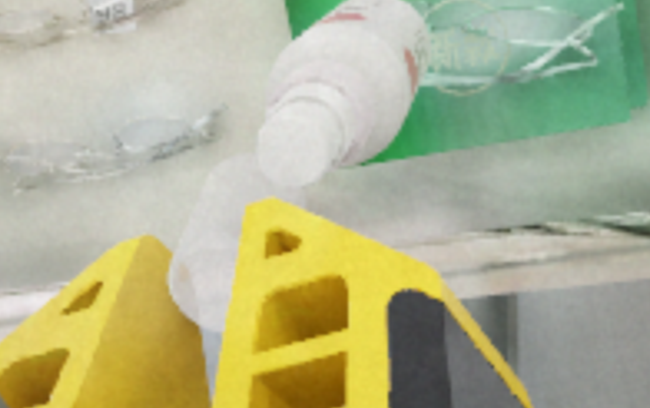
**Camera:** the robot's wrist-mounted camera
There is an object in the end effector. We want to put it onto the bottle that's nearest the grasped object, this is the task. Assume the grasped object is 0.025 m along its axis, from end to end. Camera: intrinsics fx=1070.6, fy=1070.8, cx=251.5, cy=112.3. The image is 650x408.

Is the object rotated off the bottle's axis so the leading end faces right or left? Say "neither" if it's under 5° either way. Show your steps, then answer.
Leading end at [254, 200]
20 mm back along its center line: [229, 270]
If it were straight, that would be at [221, 241]
The difference has a component of 6.9 px right
At about 6.92 px/mm, that's 6.9 / 6.92 = 1.0 mm
Its rear end leans asin(1.0 / 20) = 3° that way, so its leading end points left
Answer: neither

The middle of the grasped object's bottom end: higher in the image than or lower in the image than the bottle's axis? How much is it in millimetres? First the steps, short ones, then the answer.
Leading end at [254, 200], bottle at [291, 153]
Gap along the axis ≈ 8.0 mm
Pushed straight on, it lands at [265, 185]
Its miss has a component of 34.1 px down in the image
Scale that way ≈ 5.9 px/mm
Offset = 34.1 / 5.9 = 5.8 mm
Answer: lower, 5.8 mm

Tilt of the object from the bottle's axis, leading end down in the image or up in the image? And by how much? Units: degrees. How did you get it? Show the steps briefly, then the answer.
Leading end at [254, 200]
20 mm back along its center line: [229, 270]
If it were straight, that would be at [221, 241]
The difference has a component of 29.6 px down in the image
At about 6.76 px/mm, that's 29.6 / 6.76 = 4.4 mm
Its rear end leans asin(4.4 / 20) = 13° that way, so its leading end points up in the image
Answer: up, 13°

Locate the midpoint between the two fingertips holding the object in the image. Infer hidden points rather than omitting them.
[212, 236]

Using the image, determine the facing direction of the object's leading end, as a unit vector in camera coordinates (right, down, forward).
[0.18, -0.42, 0.89]
